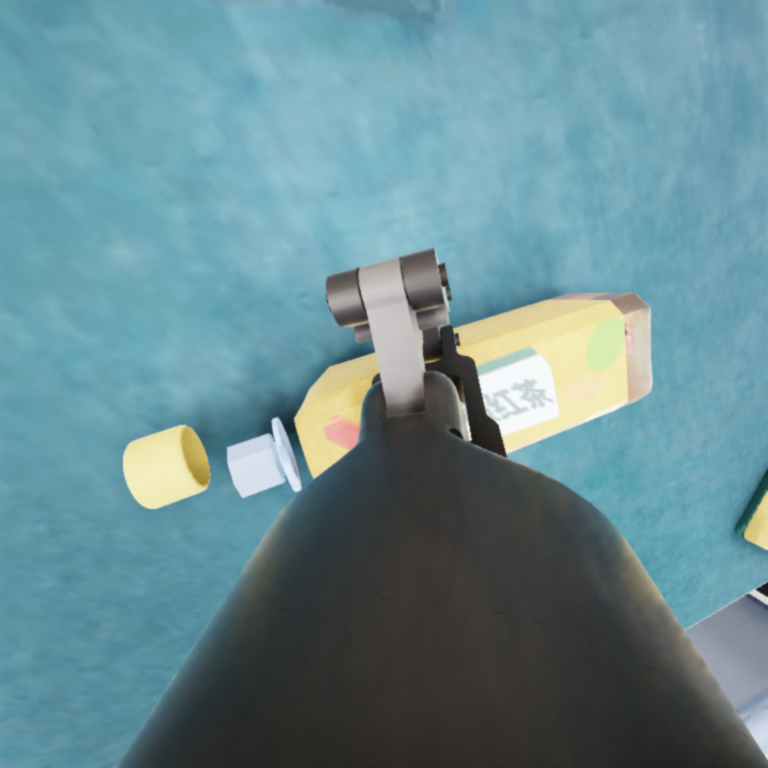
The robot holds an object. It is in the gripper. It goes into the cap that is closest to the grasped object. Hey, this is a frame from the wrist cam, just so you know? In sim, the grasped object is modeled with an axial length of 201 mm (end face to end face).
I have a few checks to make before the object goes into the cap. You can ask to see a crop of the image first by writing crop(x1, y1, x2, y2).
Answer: crop(110, 330, 410, 630)
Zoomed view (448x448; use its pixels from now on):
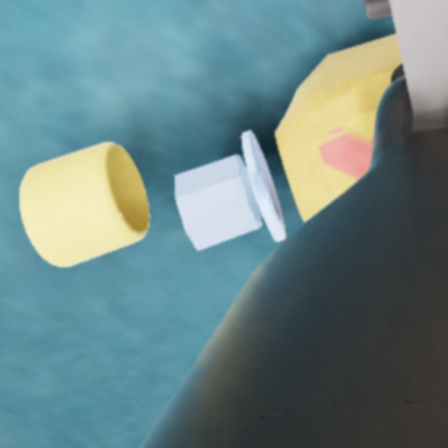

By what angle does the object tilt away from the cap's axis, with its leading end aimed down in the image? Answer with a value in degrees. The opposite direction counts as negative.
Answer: -1

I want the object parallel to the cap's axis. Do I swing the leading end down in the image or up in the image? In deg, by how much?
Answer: down, 1°

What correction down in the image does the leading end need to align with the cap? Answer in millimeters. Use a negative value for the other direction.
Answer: -12

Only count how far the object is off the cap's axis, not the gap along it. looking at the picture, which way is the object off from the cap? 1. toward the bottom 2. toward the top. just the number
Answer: 1

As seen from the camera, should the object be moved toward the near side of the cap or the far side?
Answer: near

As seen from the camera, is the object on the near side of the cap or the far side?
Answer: far
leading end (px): x=189, y=211
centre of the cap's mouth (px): x=129, y=188
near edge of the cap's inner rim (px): x=112, y=192
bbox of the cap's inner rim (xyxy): [107, 146, 148, 232]
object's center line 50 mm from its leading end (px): x=352, y=154
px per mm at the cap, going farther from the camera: 1.3
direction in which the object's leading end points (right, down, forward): [-0.93, 0.31, -0.21]
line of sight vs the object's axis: 77°
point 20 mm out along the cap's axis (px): x=200, y=163
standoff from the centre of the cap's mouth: 12 mm
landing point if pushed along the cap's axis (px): x=147, y=227
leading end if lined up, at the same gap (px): x=172, y=173
